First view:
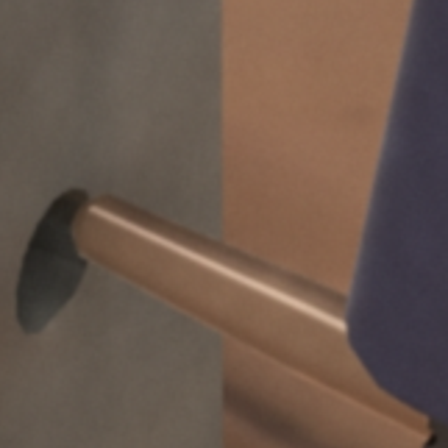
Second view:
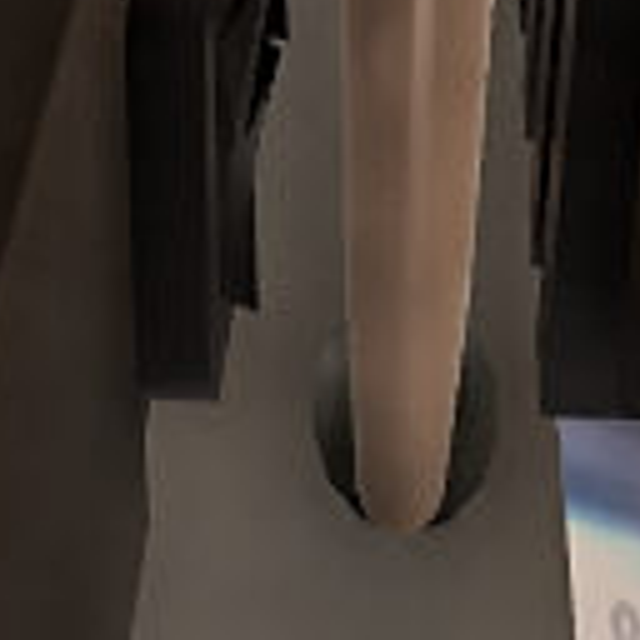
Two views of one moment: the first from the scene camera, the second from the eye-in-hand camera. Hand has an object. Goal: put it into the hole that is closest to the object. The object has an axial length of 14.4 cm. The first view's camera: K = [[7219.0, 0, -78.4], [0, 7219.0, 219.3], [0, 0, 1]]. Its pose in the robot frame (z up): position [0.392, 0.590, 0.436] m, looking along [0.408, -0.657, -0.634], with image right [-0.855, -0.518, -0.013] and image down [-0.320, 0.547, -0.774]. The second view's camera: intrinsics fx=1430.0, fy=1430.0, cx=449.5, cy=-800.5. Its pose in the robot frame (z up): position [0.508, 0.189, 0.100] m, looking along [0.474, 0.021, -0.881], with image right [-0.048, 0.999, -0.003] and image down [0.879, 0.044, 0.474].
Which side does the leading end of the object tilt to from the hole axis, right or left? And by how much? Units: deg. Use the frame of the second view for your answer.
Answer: 1° right
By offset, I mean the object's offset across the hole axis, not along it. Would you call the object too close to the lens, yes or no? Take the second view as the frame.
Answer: Yes
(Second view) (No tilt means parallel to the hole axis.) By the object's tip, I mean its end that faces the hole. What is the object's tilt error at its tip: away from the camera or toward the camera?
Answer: The tip is off by 8° toward the camera.
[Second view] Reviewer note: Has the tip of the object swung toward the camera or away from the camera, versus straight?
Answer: The tip has swung 8° toward the camera.
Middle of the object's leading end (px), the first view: (79,217)
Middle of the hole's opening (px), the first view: (56,260)
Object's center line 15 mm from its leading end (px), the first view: (237,293)
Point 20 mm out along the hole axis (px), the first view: (266,338)
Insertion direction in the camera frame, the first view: [-0.86, -0.32, 0.41]
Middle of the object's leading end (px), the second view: (400,493)
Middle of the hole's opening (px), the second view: (403,407)
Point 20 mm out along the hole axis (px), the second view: (414,251)
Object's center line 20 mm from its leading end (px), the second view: (406,281)
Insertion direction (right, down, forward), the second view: [-0.05, 0.88, 0.47]
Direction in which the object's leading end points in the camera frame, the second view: [-0.03, 0.94, 0.34]
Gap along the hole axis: 2.2 mm
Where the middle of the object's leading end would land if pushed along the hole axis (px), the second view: (399,508)
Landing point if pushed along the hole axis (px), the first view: (56,209)
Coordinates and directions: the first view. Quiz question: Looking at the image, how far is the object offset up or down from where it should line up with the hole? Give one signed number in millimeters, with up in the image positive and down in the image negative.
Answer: +4.0 mm
